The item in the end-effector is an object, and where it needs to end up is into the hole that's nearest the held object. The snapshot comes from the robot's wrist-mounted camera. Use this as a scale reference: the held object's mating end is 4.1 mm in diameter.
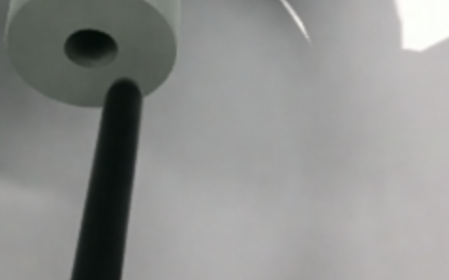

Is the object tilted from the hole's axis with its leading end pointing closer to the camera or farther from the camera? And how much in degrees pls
2 degrees farther
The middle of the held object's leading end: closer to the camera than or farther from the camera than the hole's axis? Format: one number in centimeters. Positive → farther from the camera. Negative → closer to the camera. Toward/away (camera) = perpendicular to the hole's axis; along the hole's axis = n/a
0.17
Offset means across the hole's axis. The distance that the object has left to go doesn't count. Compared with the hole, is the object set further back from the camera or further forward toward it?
Further back
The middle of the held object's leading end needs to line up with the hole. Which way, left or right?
Left
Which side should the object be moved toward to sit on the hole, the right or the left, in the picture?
left
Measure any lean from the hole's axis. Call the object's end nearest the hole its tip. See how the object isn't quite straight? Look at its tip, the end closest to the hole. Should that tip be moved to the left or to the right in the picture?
Left
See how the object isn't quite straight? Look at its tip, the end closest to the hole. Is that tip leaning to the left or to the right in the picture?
Right
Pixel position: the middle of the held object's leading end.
[126, 85]
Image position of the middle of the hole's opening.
[91, 48]
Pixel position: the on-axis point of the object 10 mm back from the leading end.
[114, 162]
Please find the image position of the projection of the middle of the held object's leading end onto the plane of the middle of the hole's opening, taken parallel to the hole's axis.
[128, 65]
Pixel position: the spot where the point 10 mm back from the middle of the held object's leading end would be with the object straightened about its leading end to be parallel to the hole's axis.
[120, 165]
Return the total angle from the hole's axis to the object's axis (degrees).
4
